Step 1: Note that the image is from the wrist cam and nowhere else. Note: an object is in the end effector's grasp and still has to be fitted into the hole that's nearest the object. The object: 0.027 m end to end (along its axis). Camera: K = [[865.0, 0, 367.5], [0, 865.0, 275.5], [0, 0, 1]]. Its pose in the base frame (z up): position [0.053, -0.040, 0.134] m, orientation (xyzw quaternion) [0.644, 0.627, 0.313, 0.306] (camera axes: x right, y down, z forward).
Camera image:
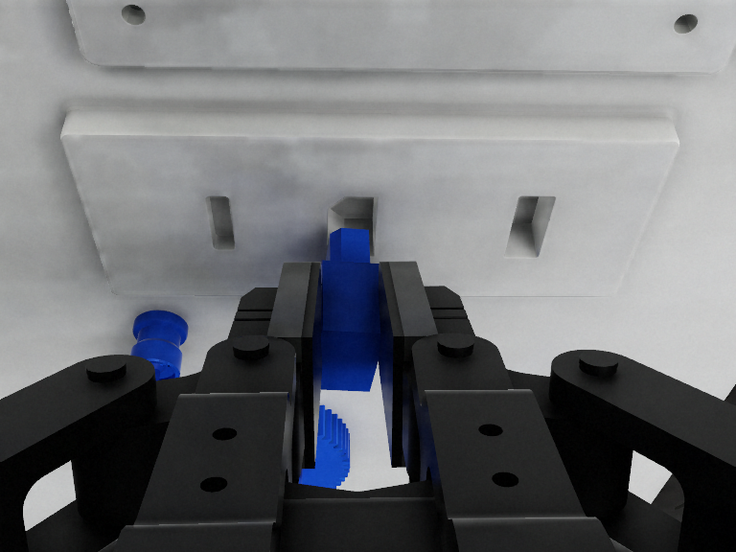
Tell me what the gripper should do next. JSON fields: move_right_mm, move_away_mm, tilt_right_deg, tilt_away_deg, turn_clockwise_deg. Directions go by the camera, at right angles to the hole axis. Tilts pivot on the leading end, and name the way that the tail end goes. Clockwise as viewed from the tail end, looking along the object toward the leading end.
{"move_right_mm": 1.5, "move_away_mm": -3.7, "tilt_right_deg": -1, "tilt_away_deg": 0, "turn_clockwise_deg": 0}

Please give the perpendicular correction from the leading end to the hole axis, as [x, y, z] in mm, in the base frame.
[-3.7, 1.6, 0.0]

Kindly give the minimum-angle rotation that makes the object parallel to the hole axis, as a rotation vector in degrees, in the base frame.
[1, 0, 0]

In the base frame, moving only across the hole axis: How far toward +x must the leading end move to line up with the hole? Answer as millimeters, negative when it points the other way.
-3.7
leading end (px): [345, 254]
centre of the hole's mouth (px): [352, 228]
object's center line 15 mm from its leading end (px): [346, 312]
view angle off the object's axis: 51 degrees
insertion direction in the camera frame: [-0.02, -0.79, 0.62]
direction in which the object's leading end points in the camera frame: [-0.03, -0.79, 0.61]
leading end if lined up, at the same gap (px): [352, 242]
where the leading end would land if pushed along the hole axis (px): [345, 239]
